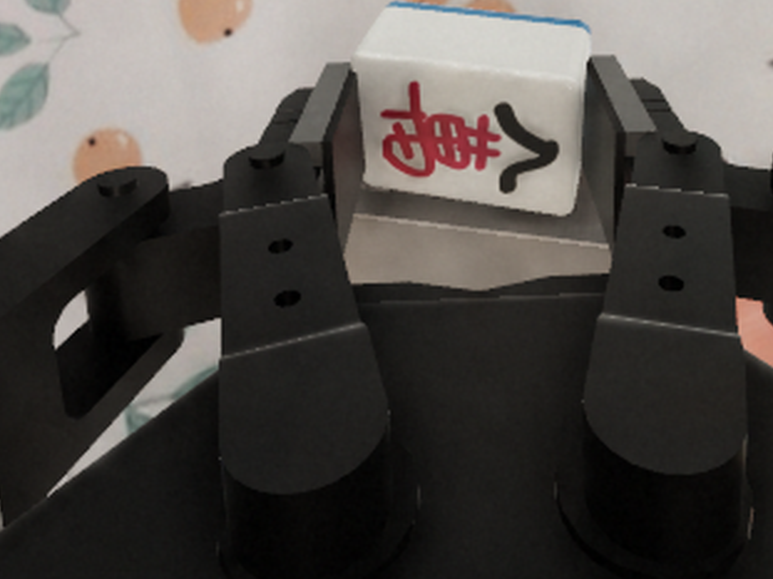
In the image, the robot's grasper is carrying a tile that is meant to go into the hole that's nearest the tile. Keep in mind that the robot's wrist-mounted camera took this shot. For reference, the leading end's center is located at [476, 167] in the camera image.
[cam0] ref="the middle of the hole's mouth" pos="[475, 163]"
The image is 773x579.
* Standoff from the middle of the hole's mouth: 1.3 mm
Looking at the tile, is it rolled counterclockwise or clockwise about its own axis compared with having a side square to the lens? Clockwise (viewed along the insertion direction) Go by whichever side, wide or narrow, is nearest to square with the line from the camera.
Clockwise
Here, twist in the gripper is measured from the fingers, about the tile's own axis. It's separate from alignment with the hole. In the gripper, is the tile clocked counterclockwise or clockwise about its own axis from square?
Clockwise
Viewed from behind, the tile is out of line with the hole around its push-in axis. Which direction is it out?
Clockwise
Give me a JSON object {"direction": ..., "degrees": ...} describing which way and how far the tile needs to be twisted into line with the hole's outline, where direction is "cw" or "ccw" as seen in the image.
{"direction": "ccw", "degrees": 4}
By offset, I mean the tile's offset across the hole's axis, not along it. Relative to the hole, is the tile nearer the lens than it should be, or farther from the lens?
Nearer
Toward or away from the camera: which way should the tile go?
Away from the camera
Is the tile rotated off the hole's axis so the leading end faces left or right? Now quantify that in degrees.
Right, 1°
